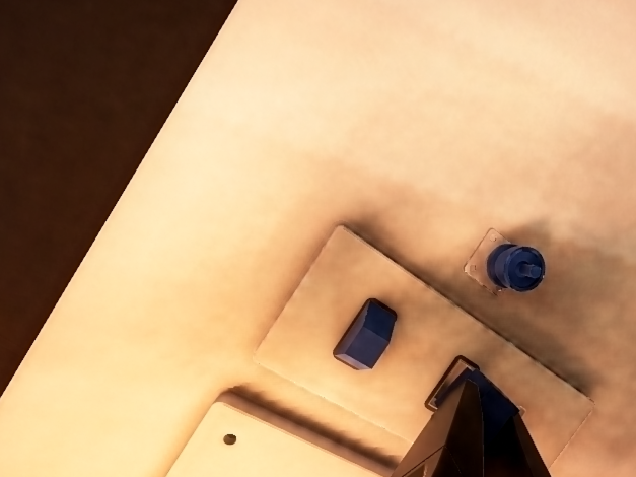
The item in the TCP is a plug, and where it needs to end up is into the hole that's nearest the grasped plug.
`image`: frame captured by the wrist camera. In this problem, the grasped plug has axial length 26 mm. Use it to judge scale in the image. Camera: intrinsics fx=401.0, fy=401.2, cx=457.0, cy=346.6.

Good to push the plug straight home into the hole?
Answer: Yes. It's lined up and straight, so slide it straight in.
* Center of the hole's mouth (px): (456, 389)
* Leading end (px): (458, 391)
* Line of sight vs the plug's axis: 27 deg
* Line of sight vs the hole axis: 26 deg
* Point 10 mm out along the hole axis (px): (463, 400)
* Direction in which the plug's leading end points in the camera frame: [-0.25, -0.27, 0.93]
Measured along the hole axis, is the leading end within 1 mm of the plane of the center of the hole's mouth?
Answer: No
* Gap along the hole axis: 3.7 mm
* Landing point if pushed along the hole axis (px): (455, 387)
